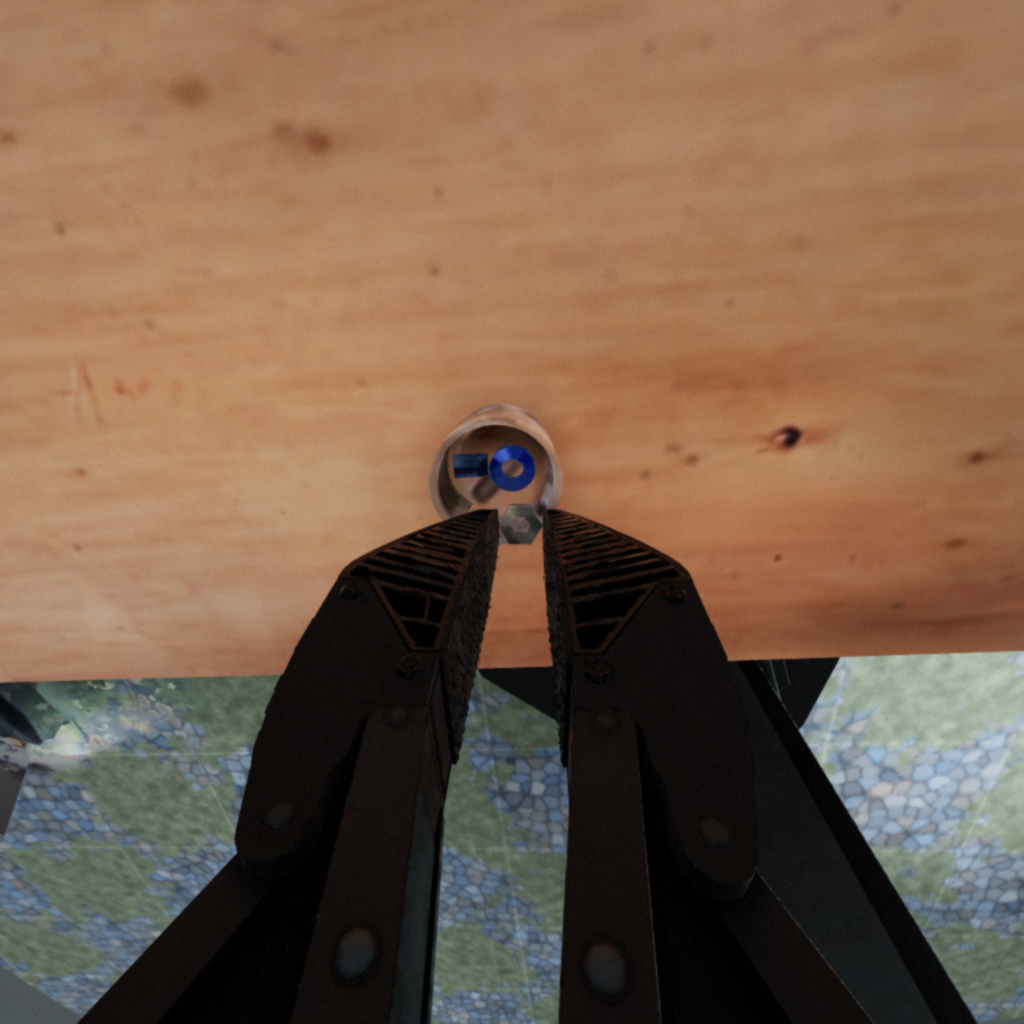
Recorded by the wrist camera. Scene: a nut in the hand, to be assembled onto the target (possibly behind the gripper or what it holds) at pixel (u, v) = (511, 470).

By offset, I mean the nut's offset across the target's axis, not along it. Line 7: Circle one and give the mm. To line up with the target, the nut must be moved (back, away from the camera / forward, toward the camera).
Forward, toward the camera, 8 mm
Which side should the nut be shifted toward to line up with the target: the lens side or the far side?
the lens side
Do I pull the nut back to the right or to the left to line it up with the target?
left
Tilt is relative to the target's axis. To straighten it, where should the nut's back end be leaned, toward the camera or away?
It should be leaned away from the camera.
